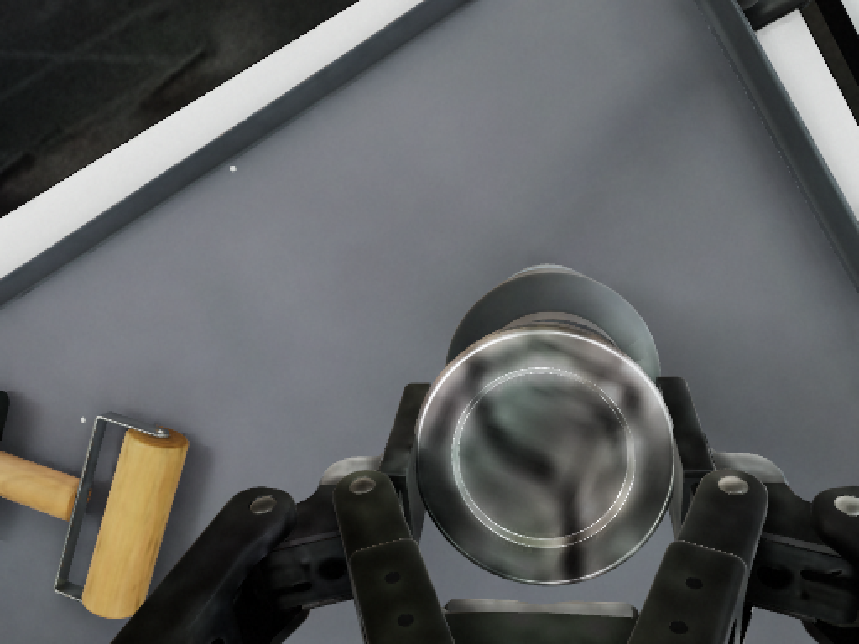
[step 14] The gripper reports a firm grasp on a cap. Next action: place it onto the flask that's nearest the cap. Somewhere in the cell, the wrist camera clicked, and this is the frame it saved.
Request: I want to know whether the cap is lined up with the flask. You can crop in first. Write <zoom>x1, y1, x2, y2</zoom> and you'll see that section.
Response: <zoom>390, 250, 740, 600</zoom>
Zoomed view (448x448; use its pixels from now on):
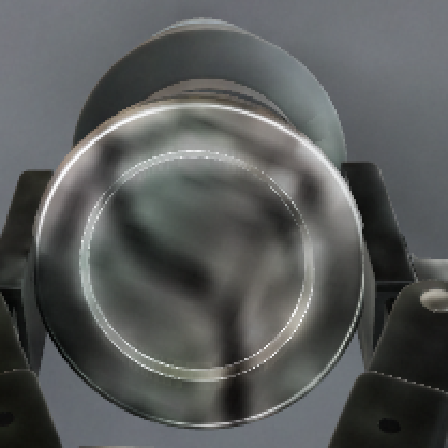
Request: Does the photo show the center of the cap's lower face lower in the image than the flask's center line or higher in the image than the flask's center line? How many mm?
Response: Lower, 2.3 mm
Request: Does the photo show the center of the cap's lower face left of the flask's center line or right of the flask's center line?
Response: Left
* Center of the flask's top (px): (208, 199)
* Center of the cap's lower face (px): (195, 240)
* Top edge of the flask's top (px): (209, 87)
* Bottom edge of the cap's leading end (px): (193, 386)
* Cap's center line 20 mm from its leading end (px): (194, 262)
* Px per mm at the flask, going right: 4.7
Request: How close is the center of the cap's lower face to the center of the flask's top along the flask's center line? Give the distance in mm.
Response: Hard to tell when looking along the axis: roughly 23 to 46 mm. A look from the side would help.
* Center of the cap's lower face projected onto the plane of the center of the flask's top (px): (196, 209)
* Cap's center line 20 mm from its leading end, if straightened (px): (195, 267)
